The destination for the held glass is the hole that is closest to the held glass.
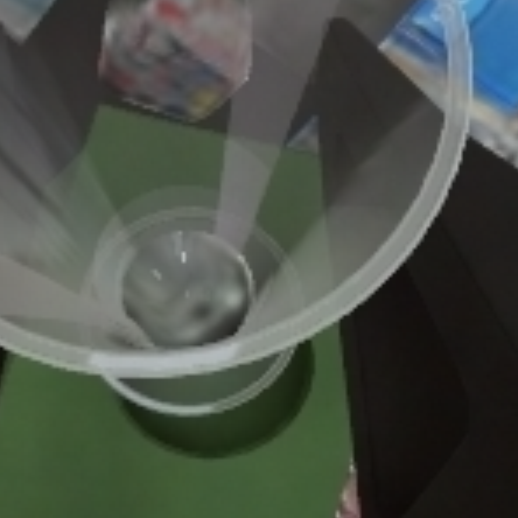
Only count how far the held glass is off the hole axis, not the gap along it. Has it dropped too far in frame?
No

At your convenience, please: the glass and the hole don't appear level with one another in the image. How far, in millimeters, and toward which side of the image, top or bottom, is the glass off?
Toward the top, 12 mm

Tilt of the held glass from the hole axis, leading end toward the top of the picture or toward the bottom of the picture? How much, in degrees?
down, 4 deg

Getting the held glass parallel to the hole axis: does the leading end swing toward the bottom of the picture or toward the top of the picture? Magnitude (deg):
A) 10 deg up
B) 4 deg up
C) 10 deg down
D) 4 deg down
B

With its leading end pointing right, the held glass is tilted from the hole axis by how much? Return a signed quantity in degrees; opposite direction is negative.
1

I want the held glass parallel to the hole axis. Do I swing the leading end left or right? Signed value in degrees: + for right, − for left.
-1
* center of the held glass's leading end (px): (190, 310)
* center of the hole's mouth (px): (211, 365)
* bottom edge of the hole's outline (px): (213, 459)
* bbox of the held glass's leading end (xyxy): [78, 208, 302, 415]
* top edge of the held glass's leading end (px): (188, 208)
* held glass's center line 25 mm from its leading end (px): (187, 292)
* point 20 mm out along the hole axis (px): (213, 364)
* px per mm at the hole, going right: 4.1

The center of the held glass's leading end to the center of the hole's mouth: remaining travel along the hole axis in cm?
Unclear when looking along the axis: probably 2.6 to 5 cm. A side view would settle it.
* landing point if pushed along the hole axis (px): (190, 318)
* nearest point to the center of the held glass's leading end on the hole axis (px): (214, 364)
